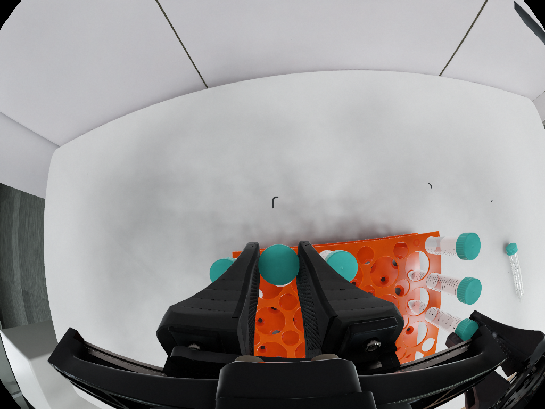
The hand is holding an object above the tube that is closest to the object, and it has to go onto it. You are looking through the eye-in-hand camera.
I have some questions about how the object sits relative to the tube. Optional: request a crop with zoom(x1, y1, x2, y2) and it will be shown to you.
zoom(230, 220, 330, 320)
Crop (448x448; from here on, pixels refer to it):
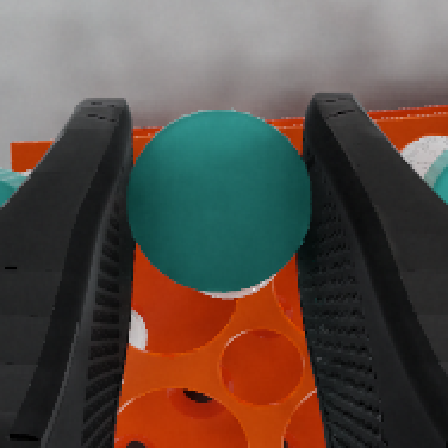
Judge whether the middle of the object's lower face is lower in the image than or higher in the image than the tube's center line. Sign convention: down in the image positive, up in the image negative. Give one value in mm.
-7.8
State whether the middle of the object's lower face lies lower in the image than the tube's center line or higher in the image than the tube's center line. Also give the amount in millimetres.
7.8 mm higher
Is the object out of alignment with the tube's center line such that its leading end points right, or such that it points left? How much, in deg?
6° left
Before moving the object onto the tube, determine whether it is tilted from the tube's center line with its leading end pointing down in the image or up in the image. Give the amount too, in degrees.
3° down
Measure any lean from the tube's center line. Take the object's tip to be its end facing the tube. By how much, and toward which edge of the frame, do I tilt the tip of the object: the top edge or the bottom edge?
3° toward the top edge
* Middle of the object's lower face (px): [217, 196]
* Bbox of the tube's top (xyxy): [166, 180, 287, 298]
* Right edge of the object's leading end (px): [305, 196]
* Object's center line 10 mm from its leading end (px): [219, 202]
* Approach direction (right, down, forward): [0.11, 0.15, 0.98]
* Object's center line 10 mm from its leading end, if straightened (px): [210, 206]
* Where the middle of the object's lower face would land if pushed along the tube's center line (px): [226, 184]
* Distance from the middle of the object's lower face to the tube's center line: 7.8 mm
